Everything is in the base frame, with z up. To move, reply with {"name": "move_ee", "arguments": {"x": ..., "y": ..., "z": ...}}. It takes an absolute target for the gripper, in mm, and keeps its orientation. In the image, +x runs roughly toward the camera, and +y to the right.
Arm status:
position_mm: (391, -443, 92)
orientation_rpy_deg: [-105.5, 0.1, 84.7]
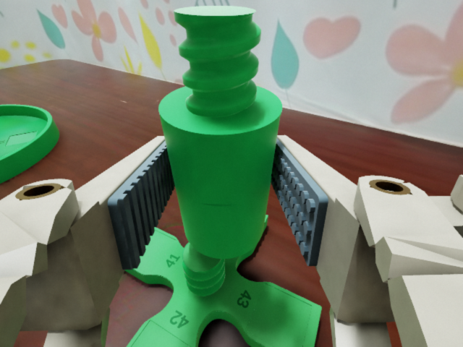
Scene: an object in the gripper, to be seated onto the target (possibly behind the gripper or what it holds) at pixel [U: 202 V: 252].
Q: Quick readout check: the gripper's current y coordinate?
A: -443 mm

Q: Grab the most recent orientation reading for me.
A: [-105.5, 0.1, 84.7]

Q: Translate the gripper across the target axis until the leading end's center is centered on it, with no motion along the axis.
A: {"name": "move_ee", "arguments": {"x": 399, "y": -456, "z": 92}}
